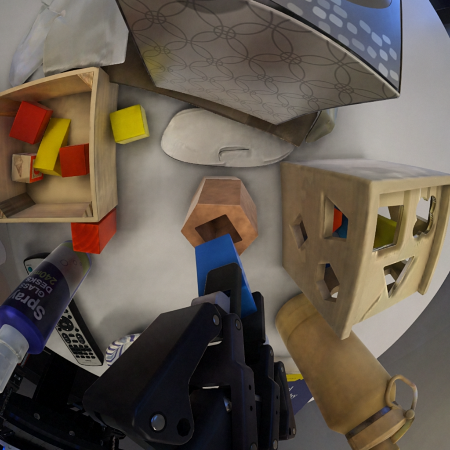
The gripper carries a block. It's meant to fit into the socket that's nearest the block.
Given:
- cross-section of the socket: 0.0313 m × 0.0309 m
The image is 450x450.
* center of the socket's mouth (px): (218, 234)
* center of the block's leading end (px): (218, 253)
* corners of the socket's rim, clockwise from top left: (193, 227), (225, 213), (243, 240), (212, 251)
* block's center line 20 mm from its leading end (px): (221, 268)
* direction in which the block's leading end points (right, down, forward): [-0.14, -0.49, 0.86]
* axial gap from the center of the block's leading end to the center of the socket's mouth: 0.016 m
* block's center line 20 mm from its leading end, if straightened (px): (215, 271)
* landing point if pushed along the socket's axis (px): (219, 240)
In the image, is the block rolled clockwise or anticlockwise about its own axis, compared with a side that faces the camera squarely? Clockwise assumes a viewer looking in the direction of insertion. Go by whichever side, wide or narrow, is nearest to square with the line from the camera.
anticlockwise
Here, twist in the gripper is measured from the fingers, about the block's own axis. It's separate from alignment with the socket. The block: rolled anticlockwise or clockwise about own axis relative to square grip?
clockwise
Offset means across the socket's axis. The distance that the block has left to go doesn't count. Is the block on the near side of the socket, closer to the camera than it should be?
No
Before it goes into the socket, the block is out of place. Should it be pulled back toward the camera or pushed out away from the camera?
Pulled back
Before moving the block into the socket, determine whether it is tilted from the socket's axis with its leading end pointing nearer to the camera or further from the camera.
further
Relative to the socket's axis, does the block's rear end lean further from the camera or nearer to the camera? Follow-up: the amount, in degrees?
9° nearer
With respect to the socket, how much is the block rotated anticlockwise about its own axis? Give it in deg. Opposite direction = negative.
-10
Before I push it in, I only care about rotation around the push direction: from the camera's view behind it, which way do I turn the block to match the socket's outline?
Counterclockwise
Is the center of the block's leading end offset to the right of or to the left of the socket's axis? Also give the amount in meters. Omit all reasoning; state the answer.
0.002 m right
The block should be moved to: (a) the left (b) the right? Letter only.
a
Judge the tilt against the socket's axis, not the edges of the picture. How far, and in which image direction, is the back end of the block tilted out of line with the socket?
11° to the right
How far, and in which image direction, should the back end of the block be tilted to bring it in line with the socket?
11° to the left
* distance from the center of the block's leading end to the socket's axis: 0.008 m
